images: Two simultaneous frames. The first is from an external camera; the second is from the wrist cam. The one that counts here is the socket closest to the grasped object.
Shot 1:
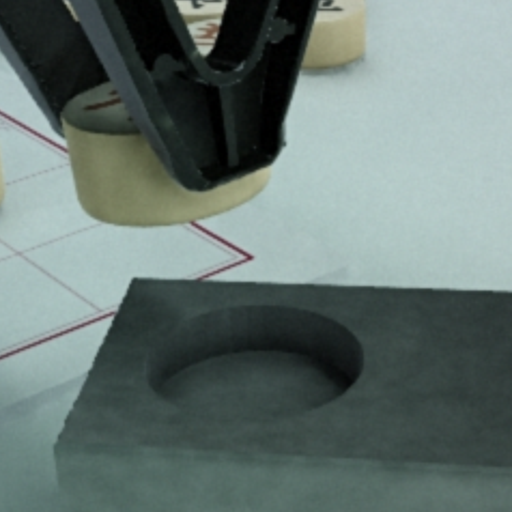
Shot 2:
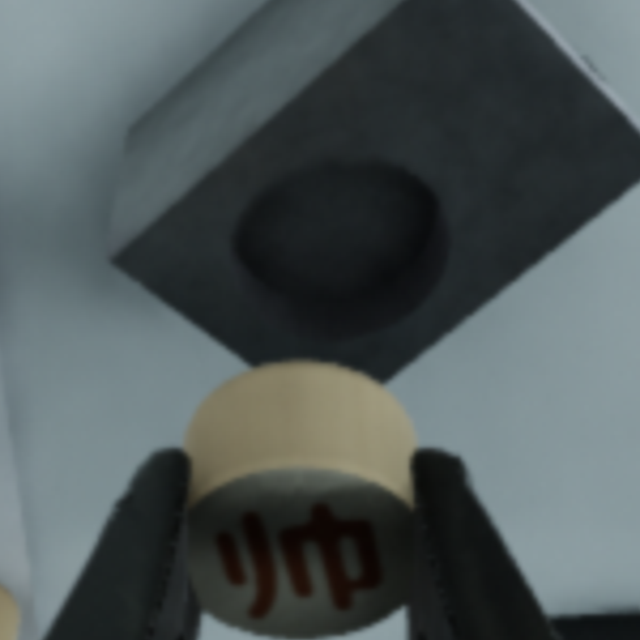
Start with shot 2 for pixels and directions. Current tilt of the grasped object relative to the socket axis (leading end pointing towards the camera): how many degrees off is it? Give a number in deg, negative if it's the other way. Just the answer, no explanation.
2
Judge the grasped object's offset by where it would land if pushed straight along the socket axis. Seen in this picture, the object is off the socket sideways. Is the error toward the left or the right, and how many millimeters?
Toward the left, 8 mm
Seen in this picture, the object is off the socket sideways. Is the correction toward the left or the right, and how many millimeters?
Toward the right, 8 mm
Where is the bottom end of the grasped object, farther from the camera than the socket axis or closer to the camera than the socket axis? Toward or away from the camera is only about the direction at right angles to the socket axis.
Farther
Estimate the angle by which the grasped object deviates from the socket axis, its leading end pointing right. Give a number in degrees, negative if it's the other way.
5
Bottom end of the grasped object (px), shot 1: (175, 189)
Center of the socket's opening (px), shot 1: (253, 359)
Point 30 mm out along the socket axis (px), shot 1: (242, 150)
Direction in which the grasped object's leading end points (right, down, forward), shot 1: [0.15, 0.87, 0.48]
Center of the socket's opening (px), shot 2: (341, 252)
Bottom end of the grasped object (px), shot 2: (300, 442)
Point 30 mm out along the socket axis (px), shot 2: (382, 450)
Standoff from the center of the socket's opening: 24 mm
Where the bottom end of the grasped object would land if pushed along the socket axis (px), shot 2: (283, 287)
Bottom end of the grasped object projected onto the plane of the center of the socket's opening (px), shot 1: (188, 350)
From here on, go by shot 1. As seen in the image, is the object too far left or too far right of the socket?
Too far left
